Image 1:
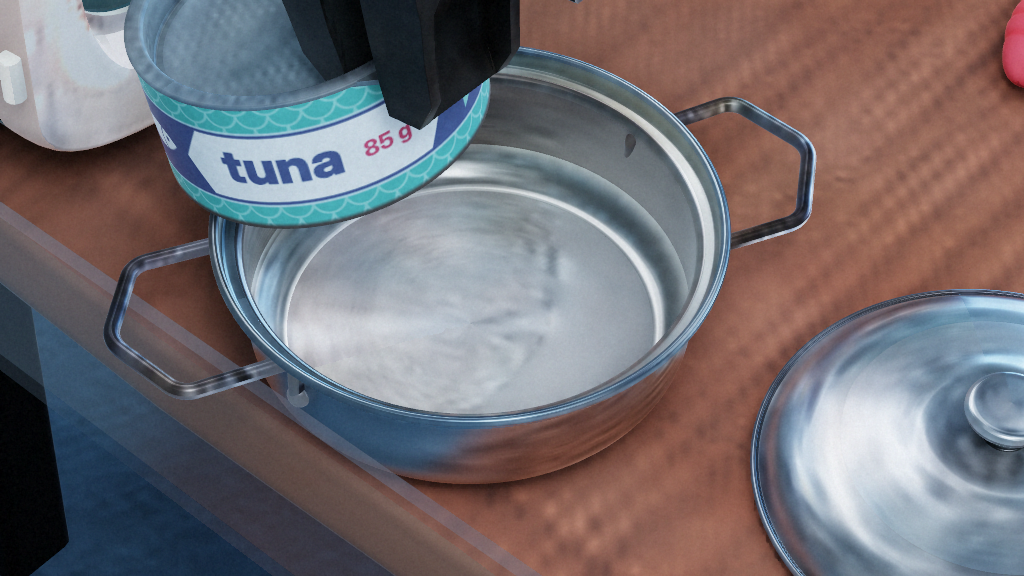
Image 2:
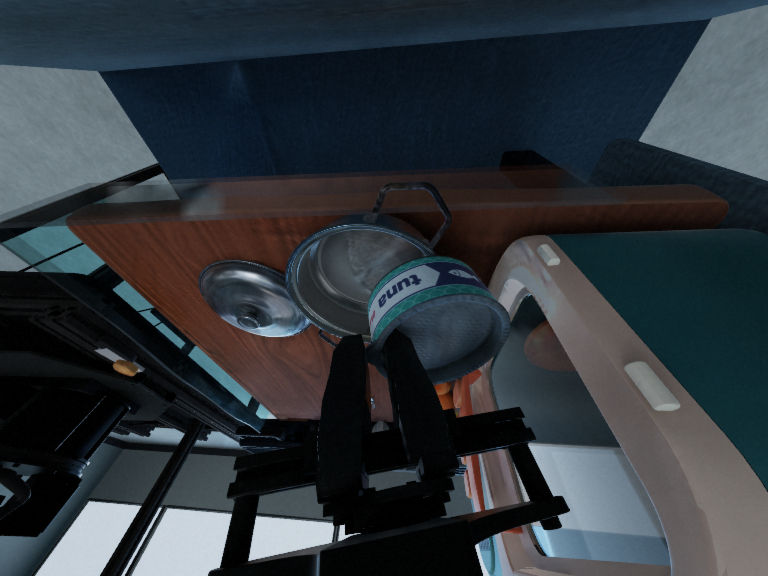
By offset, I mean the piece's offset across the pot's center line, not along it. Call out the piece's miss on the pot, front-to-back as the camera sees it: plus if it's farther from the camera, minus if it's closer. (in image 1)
+20 mm
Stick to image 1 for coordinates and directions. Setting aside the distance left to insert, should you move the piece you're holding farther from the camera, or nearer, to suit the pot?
Nearer
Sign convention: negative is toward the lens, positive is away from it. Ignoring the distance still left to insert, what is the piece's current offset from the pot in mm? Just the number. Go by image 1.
20
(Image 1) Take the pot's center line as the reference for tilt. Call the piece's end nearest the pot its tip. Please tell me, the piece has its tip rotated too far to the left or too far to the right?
Too far to the right.
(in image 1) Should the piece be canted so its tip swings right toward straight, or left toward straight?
Left
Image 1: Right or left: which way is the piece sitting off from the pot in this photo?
left
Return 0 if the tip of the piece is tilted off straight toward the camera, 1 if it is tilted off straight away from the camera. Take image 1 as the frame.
0
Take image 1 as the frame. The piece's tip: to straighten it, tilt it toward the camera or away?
Away, by 6°.
